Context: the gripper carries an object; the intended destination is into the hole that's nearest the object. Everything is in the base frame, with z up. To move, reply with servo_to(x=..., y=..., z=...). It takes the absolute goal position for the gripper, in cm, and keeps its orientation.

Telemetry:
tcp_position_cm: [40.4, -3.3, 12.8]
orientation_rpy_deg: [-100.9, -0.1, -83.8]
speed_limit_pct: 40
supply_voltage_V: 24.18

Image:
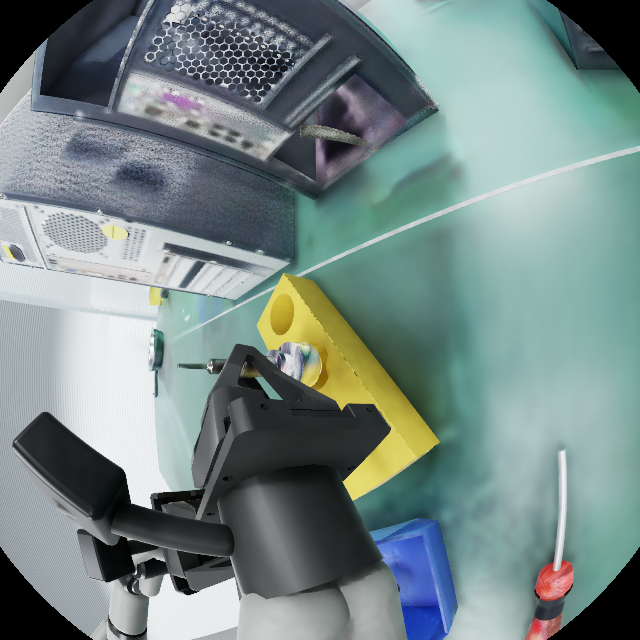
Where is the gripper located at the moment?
[40.4, -3.3, 12.8]
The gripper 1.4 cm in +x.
servo_to(x=41.8, y=-3.3, z=12.8)
